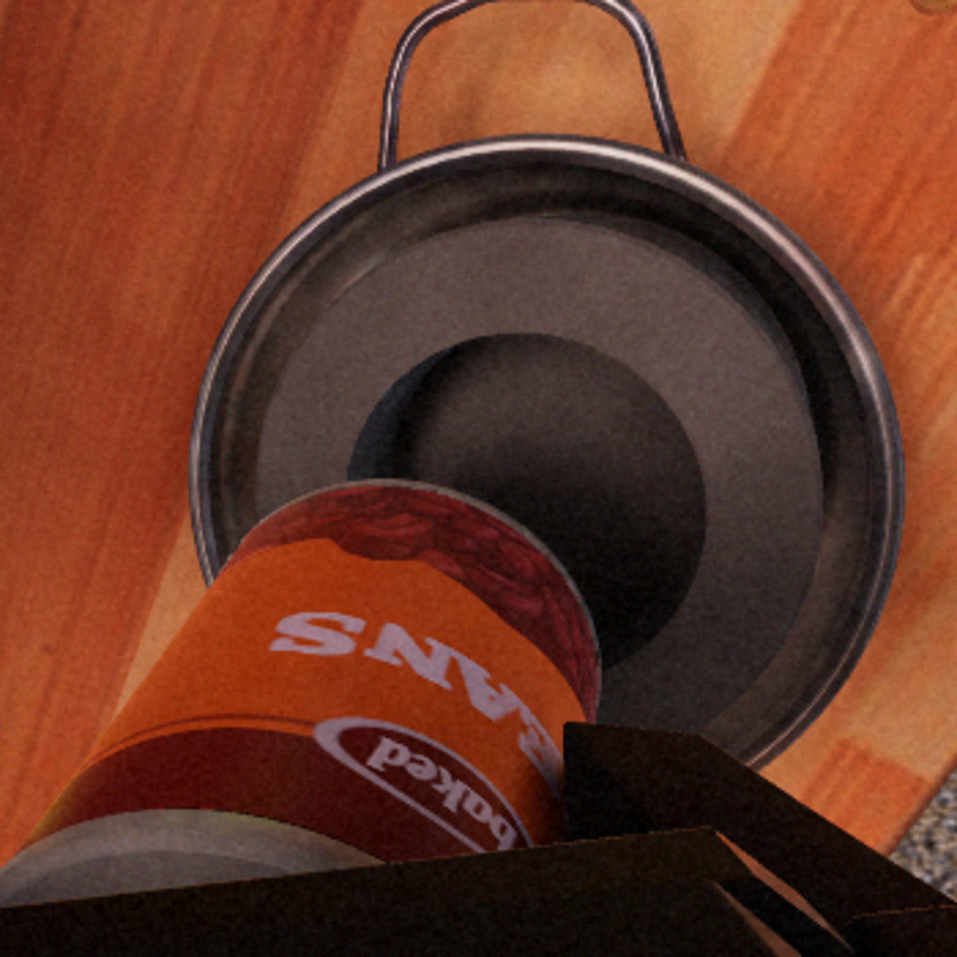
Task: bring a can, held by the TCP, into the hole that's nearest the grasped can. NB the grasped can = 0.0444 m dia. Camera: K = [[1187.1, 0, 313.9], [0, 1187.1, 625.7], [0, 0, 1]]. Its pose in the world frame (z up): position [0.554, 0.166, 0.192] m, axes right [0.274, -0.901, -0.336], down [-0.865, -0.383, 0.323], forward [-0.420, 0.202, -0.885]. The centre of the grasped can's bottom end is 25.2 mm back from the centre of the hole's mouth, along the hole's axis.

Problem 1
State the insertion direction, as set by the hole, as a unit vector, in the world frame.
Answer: [0.00, 0.00, -1.00]
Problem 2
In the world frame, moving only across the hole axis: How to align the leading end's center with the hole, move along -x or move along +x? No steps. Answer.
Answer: +x
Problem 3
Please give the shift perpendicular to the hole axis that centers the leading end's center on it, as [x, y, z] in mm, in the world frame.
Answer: [13.2, -4.3, 0.0]
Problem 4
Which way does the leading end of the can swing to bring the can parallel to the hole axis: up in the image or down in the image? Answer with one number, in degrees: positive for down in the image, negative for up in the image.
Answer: 7
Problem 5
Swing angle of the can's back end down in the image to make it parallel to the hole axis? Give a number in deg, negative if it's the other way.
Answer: -7
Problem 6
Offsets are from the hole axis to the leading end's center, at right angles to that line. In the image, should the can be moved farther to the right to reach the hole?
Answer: Yes
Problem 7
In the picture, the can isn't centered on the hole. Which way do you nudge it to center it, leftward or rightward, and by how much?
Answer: Rightward, 8 mm
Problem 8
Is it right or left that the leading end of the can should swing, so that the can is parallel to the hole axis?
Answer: right
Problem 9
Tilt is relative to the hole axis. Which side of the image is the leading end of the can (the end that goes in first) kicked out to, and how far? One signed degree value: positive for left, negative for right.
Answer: 6°
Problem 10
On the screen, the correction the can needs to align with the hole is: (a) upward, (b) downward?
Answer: (a) upward
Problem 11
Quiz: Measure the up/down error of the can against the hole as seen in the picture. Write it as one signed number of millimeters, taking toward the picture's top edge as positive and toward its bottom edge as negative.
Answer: -11 mm
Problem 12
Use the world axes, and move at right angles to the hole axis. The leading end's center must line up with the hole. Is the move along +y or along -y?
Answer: -y
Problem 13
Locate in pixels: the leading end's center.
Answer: (397, 664)
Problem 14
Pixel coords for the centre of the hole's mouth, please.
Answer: (515, 517)
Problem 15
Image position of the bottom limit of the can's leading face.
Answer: (396, 826)
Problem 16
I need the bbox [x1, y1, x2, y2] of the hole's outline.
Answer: [344, 333, 705, 686]
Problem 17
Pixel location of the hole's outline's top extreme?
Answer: (527, 332)
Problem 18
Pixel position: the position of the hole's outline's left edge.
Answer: (343, 502)
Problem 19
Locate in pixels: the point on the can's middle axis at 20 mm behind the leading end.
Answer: (360, 763)
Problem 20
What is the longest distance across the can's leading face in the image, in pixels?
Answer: 399
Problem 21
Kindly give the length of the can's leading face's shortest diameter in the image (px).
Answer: 342
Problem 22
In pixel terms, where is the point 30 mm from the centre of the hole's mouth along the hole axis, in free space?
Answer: (461, 588)
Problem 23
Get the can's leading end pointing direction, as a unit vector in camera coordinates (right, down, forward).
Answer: [0.24, -0.45, 0.86]
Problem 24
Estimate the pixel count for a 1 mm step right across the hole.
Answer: 8.0
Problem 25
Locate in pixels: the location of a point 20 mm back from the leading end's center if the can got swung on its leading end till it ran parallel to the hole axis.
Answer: (340, 737)
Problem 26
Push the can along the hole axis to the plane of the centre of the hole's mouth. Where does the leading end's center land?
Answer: (450, 597)
